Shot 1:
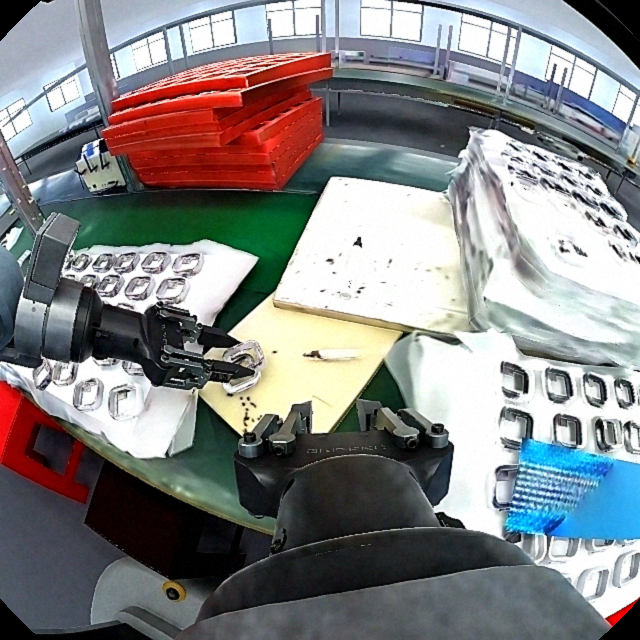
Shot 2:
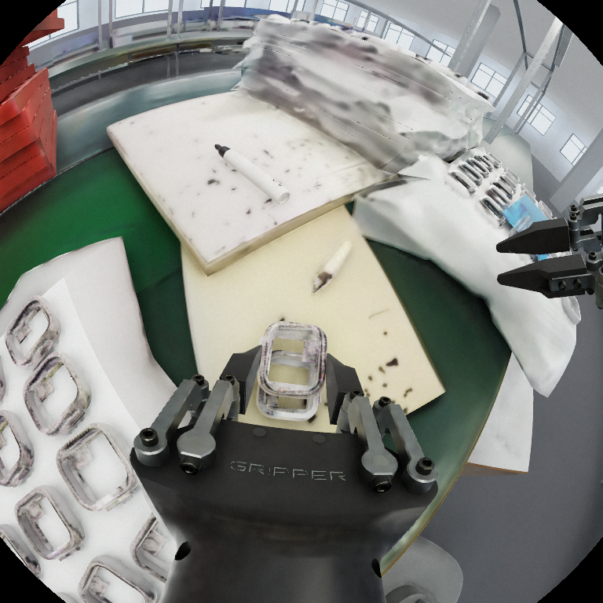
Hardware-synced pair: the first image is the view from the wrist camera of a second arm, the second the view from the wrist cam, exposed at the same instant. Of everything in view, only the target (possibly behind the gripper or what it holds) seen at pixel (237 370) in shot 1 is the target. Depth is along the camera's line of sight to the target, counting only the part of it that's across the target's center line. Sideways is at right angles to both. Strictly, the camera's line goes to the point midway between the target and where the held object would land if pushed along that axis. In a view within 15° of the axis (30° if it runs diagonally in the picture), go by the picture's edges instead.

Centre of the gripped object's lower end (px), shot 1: [245, 362]
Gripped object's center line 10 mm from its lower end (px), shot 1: [242, 357]
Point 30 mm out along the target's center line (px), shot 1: [231, 359]
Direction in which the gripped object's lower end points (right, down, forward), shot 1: [0.09, 0.66, 0.75]
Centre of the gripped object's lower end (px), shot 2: [292, 361]
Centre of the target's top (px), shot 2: [290, 383]
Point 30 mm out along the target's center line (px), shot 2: [298, 373]
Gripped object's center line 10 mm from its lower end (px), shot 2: [293, 357]
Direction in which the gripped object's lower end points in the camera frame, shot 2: [-0.09, 0.49, 0.87]
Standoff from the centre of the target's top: 10 mm
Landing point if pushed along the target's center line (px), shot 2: [290, 365]
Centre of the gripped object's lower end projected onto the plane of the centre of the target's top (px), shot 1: [247, 365]
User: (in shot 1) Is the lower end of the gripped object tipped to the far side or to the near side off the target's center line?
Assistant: Near side
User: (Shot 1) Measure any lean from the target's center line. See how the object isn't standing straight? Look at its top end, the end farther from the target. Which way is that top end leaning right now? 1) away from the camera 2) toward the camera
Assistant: 1
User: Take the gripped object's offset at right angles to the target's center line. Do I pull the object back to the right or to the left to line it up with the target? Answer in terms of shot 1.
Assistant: left
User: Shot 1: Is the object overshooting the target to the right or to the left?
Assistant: right
